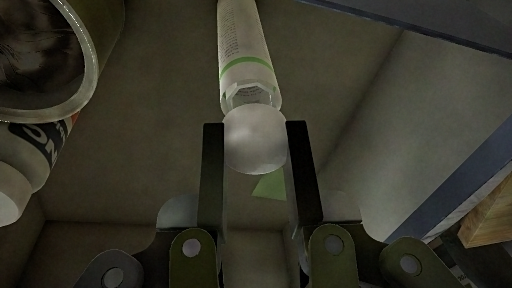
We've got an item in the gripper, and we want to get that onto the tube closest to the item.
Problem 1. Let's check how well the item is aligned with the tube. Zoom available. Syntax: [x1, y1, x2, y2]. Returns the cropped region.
[210, 60, 340, 190]
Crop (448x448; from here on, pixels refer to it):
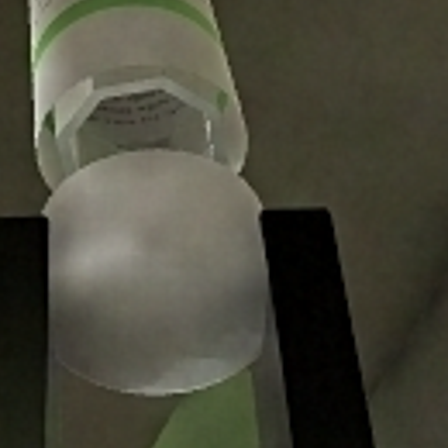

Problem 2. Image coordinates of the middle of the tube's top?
[142, 150]

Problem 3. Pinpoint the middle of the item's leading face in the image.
[152, 234]

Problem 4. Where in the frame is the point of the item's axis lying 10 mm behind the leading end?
[158, 300]

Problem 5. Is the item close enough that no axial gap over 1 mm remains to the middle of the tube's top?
No

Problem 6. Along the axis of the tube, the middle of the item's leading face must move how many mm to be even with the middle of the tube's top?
9 mm

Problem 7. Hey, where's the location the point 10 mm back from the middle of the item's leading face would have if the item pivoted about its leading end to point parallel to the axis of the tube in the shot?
[161, 299]

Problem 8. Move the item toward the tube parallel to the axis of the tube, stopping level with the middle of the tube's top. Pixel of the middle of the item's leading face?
[144, 180]

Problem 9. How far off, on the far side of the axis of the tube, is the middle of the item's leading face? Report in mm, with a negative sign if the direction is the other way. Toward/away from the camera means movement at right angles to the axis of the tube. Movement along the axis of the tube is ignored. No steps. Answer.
4

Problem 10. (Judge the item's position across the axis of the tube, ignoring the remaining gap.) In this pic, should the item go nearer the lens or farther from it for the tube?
Nearer
